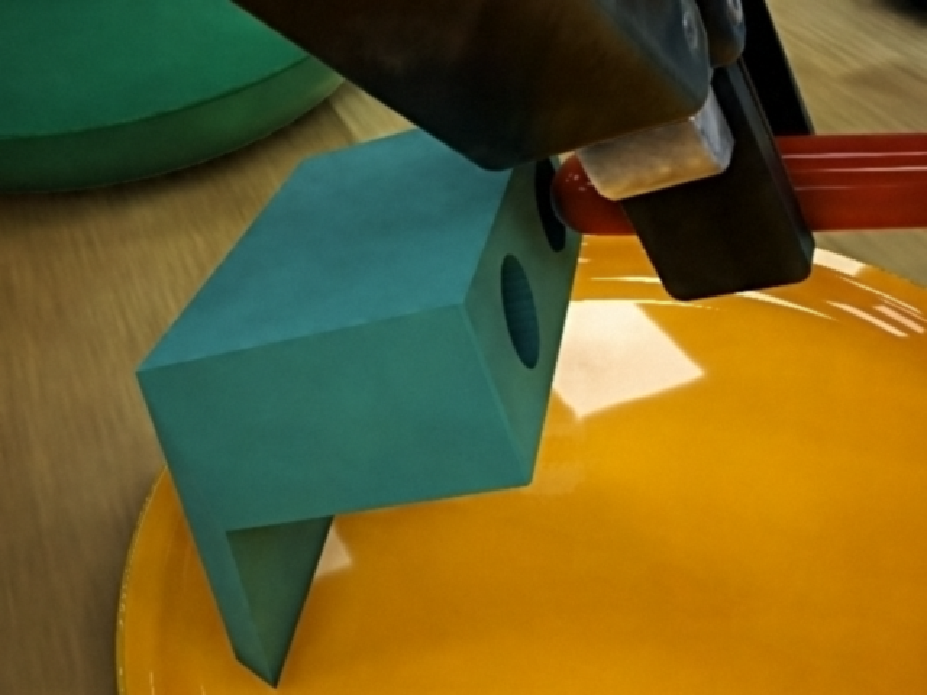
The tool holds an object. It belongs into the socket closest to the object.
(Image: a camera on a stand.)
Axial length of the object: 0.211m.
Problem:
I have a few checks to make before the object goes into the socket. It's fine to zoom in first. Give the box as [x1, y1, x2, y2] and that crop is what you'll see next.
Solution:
[380, 0, 910, 530]
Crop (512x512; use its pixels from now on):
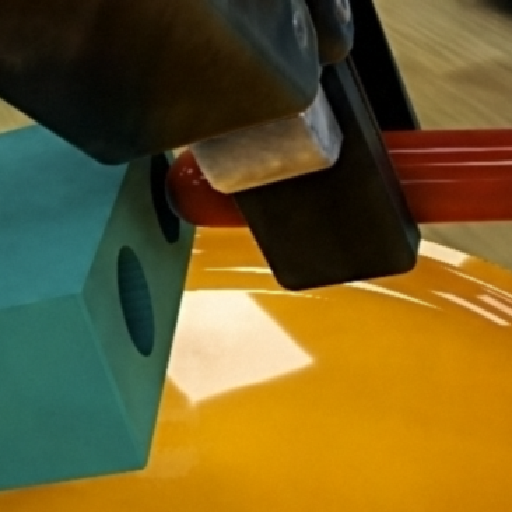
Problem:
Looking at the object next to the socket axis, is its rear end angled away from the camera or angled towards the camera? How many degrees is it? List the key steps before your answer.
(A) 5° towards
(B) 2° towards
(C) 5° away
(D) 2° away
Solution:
If it were straight, the object would be seen about 77° from end-on
It's seen about 72° from end-on
Its rear end leans 77 - 72 = 5° towards the camera, so its leading end points away from the camera
Final answer: A
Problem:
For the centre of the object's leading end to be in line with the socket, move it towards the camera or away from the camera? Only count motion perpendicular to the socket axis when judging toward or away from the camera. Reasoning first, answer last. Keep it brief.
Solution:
Leading end at (168, 184), socket at (165, 196)
Gap along the axis ≈ 0.4 mm
Pushed straight in, it lands at (166, 184)
Its miss has a component of 3.2 px away from the camera
Scale that way ≈ 1.35 px/mm
Offset = 3.2 / 1.35 = 2.4 mm
Final answer: towards
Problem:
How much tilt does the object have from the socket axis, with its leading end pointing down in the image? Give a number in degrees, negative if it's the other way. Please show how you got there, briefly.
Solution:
Leading end at (168, 184)
50 mm back along its center line: (492, 173)
If it were straight, that would be at (486, 107)
The difference has a component of 64.9 px down in the image
At about 6.74 px/mm, that's 64.9 / 6.74 = 9.6 mm
Its rear end leans asin(9.6 / 50) = 11° that way, so its leading end points up in the image
Final answer: -11
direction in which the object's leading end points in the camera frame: [-0.92, -0.02, 0.38]
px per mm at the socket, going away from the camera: 1.4
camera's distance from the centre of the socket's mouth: 17.4 cm
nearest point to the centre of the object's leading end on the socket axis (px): (168, 195)
